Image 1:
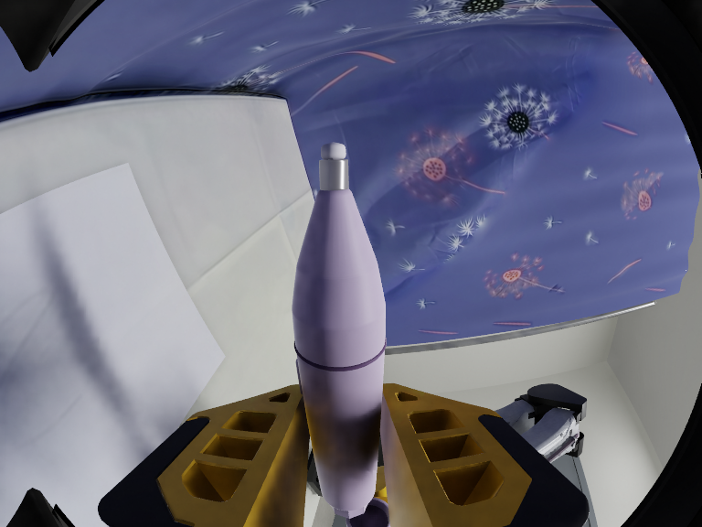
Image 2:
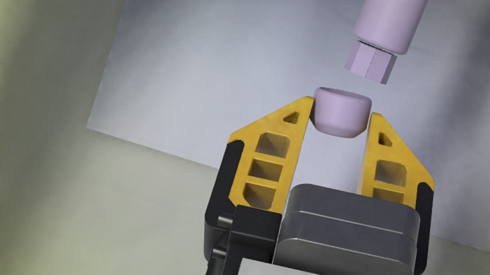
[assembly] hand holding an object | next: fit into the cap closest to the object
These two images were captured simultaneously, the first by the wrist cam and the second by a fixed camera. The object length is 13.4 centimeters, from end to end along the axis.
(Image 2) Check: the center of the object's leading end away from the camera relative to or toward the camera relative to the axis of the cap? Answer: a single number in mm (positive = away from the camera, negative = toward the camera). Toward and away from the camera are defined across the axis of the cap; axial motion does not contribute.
9.0
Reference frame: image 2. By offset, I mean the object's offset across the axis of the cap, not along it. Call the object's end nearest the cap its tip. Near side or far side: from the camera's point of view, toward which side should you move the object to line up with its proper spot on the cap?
Near side
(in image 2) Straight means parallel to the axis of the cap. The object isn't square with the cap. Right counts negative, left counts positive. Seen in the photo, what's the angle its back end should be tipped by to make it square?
9.7°
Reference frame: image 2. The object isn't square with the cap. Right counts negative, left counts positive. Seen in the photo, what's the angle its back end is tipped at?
-9.7°
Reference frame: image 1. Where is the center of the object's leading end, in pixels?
(349, 502)
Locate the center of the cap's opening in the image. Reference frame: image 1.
(369, 517)
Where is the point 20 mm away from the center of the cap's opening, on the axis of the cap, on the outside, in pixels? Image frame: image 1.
(371, 507)
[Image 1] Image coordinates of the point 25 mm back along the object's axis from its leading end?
(347, 476)
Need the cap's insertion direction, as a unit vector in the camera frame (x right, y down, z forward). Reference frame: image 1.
[0.02, 0.87, 0.50]
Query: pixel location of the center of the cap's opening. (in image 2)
(344, 93)
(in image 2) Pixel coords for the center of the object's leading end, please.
(364, 76)
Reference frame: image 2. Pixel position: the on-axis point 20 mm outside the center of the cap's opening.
(356, 39)
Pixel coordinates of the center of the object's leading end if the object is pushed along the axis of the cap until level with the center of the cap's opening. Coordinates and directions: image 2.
(360, 94)
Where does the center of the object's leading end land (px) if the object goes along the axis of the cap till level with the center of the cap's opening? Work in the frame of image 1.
(349, 505)
